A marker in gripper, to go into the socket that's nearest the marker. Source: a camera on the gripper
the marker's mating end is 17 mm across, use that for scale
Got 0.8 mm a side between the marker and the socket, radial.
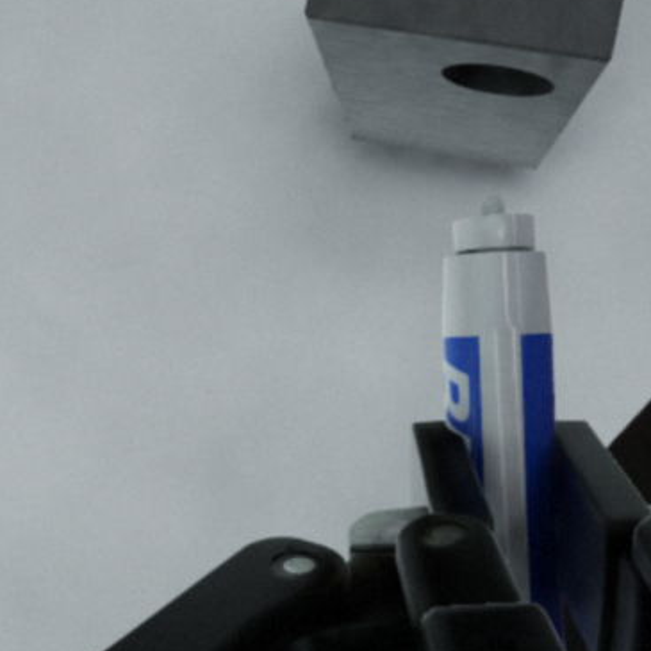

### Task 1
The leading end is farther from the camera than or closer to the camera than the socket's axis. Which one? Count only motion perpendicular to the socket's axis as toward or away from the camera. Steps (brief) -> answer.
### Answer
Leading end at [492, 195], socket at [497, 80]
Gap along the axis ≈ 19.6 mm
Pushed straight in, it lands at [516, 71]
Its miss has a component of 11.7 px closer to the camera
Scale that way ≈ 1.61 px/mm
Offset = 11.7 / 1.61 = 7.3 mm
So: closer
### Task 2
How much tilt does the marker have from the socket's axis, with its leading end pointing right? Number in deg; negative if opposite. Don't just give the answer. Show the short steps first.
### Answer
Leading end at [492, 195]
50 mm back along its center line: [503, 511]
If it were straight, that would be at [432, 504]
The difference has a component of 71.5 px right
At about 6.38 px/mm, that's 71.5 / 6.38 = 11.2 mm
Its rear end leans asin(11.2 / 50) = 13° that way, so its leading end points left
So: -13
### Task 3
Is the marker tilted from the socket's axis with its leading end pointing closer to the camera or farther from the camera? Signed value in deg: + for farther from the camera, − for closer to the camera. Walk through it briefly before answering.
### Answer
If it were straight, the marker would be seen about 82° from end-on
It's seen about 82° from end-on
Its rear end leans 82 - 82 = 0°
So: 0
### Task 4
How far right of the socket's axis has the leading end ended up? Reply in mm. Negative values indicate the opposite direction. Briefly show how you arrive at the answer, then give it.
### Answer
Leading end at [492, 195], socket at [497, 80]
Gap along the axis ≈ 19.6 mm
Pushed straight in, it lands at [516, 71]
Its miss has a component of 17.6 px right
Scale that way ≈ 6.33 px/mm
Offset = 17.6 / 6.33 = 2.8 mm
So: 2.8
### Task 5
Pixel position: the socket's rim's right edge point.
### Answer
[554, 89]
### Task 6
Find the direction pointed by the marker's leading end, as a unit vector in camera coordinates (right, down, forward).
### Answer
[-0.04, -1.00, -0.02]
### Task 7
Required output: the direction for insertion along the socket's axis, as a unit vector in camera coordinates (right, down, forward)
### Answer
[0.18, -0.98, -0.06]
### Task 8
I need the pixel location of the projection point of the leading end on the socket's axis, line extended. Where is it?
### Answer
[474, 199]
